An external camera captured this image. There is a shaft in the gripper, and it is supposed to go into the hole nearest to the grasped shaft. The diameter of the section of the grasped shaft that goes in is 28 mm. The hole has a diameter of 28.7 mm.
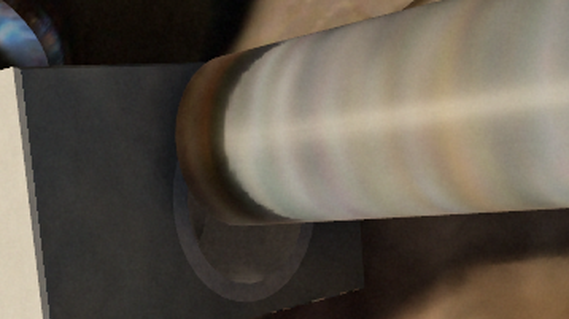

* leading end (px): x=234, y=141
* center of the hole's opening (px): x=249, y=199
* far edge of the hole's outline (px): x=303, y=193
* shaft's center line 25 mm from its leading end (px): x=361, y=122
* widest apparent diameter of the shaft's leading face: 170 px
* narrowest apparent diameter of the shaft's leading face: 118 px
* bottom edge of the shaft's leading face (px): x=241, y=225
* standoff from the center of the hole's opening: 0.001 m
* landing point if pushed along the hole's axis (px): x=229, y=142

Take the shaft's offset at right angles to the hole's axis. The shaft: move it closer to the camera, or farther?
Farther
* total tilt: 1°
